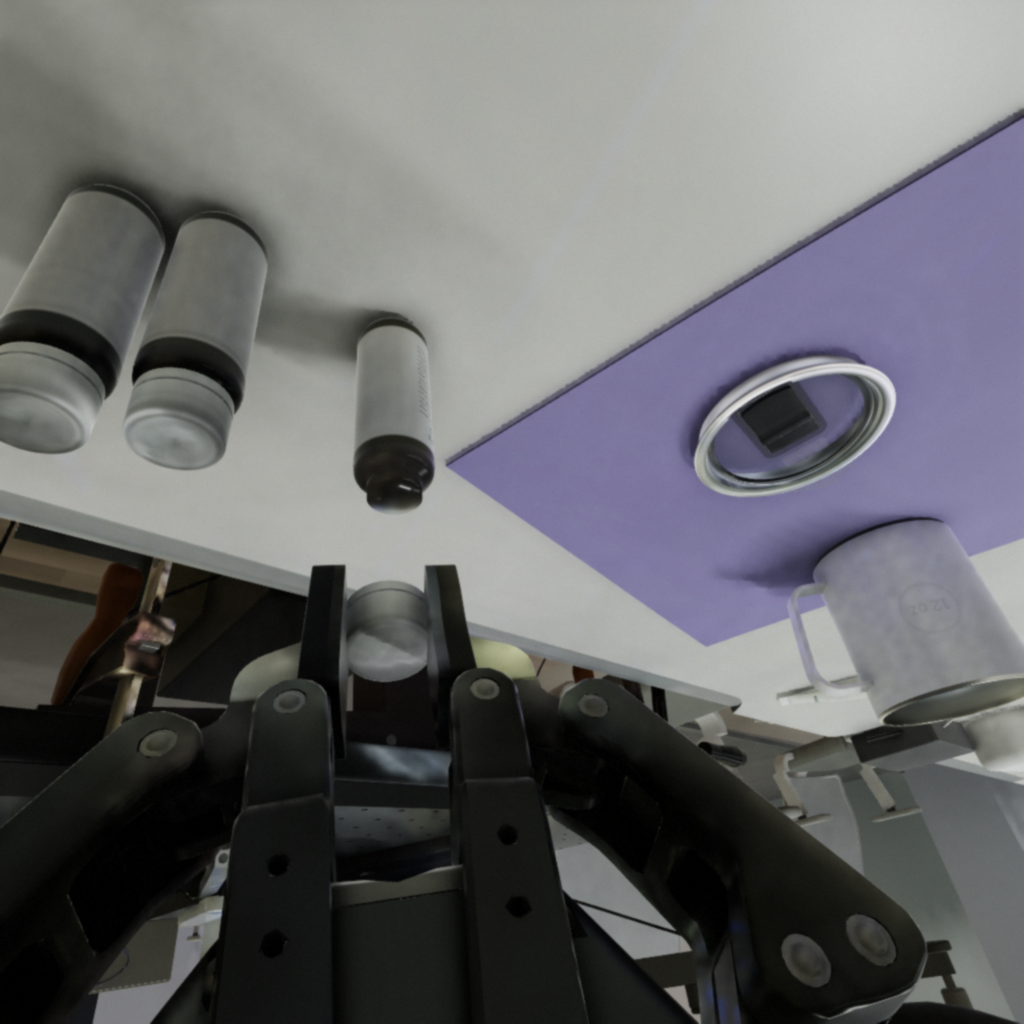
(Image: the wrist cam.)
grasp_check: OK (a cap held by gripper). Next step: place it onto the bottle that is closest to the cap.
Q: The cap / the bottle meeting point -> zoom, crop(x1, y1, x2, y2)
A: crop(140, 410, 450, 720)
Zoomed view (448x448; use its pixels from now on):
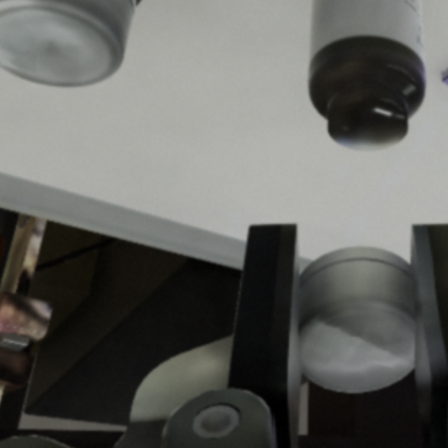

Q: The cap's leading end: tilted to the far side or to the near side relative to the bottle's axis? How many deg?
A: far side, 21 deg

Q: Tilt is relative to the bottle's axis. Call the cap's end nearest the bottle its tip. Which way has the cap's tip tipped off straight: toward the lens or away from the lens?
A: Away from the lens, by 21°.

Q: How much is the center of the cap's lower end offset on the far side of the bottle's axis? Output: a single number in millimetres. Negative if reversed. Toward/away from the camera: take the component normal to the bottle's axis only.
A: -3.8

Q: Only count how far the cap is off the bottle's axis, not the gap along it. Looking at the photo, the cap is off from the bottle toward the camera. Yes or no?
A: Yes
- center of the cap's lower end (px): (358, 292)
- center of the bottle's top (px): (368, 128)
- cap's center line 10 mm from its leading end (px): (359, 334)
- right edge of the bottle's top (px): (408, 128)
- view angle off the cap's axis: 43 deg
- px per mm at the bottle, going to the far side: 3.0
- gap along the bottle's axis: 38.1 mm
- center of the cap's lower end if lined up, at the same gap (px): (370, 301)
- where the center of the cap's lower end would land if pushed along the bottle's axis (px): (357, 116)
